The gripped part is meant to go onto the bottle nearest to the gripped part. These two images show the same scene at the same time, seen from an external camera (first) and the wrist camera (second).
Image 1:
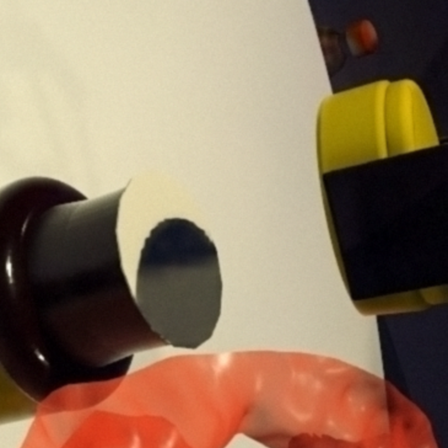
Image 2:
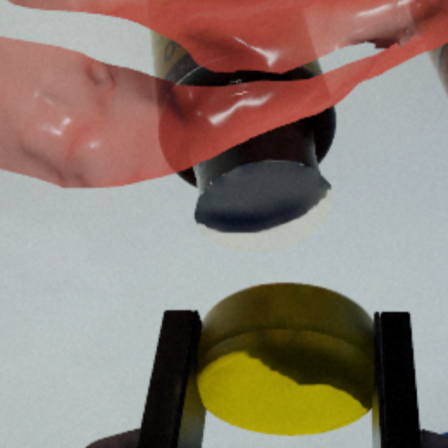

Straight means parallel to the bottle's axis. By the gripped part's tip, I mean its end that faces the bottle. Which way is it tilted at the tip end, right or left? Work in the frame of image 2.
right
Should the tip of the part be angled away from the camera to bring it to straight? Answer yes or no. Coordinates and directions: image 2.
no
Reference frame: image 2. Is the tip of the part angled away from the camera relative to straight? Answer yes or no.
yes
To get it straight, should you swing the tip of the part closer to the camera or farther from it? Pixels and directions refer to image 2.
closer
